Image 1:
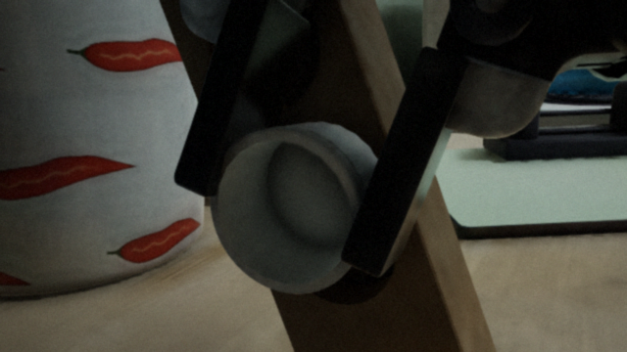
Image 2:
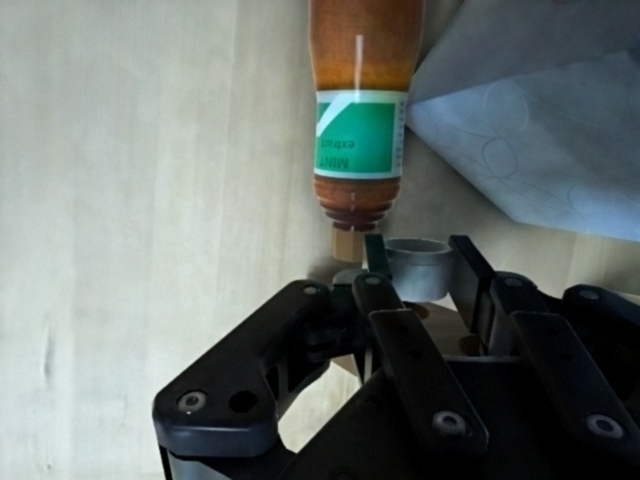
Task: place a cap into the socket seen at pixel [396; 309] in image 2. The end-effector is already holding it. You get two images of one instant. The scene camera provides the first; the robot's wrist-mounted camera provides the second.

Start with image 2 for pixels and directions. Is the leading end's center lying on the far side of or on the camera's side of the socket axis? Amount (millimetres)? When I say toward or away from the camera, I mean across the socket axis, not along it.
camera's side, 19.2 mm
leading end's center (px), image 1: (324, 187)
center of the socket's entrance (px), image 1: (335, 248)
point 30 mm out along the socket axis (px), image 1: (276, 303)
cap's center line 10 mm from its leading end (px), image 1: (304, 200)
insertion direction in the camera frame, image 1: [0.42, -0.24, 0.88]
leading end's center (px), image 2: (411, 292)
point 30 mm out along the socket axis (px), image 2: (400, 245)
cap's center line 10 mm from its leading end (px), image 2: (413, 268)
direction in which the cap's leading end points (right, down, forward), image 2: [-0.02, 0.98, 0.19]
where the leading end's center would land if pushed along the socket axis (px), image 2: (409, 326)
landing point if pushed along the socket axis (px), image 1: (349, 171)
